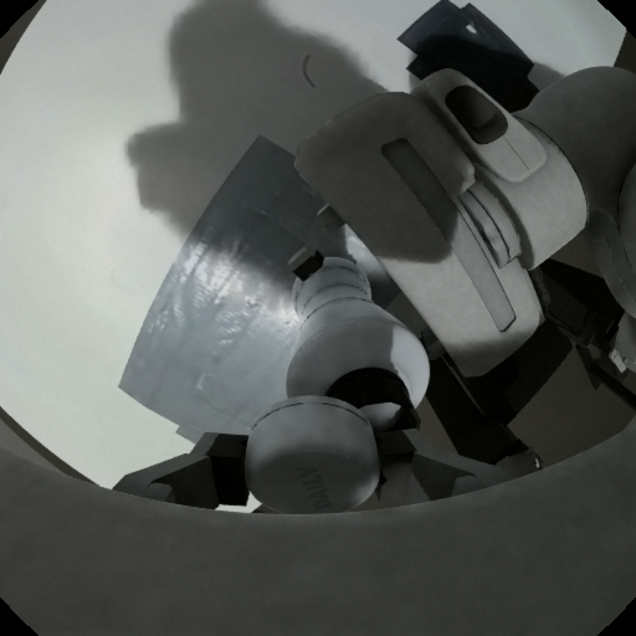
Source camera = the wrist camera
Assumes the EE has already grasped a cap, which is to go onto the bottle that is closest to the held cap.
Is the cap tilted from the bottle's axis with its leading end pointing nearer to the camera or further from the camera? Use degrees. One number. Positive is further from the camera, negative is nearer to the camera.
1
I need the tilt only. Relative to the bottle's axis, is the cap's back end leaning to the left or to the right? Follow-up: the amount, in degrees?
Left, 1°
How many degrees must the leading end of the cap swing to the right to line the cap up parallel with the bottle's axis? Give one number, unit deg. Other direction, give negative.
-1
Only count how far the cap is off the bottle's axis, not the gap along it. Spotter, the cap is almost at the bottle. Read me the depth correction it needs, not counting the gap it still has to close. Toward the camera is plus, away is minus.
-9 mm
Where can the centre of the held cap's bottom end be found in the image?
(311, 442)
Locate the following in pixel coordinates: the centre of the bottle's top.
(375, 436)
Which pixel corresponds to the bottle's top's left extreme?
(328, 445)
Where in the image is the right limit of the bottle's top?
(421, 425)
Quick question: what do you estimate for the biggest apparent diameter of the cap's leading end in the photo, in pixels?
123 px
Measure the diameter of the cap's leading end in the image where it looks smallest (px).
84 px
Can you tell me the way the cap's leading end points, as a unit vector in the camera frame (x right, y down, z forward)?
[-0.04, -0.37, 0.93]
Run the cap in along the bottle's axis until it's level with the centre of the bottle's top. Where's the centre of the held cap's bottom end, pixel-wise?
(310, 430)
